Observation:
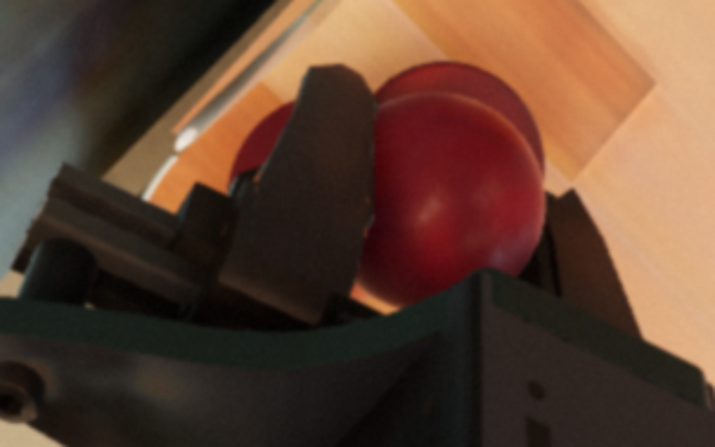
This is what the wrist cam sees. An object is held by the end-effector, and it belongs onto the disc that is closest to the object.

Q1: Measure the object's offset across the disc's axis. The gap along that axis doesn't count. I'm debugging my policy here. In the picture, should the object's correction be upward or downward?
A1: Upward
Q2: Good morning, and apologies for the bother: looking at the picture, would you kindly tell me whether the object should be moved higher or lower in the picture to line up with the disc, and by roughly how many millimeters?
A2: Higher, by 6.2 mm
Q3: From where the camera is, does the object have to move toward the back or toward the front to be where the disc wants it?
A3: back
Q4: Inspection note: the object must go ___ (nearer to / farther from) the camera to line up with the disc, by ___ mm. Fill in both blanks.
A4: Farther from, 23.5 mm
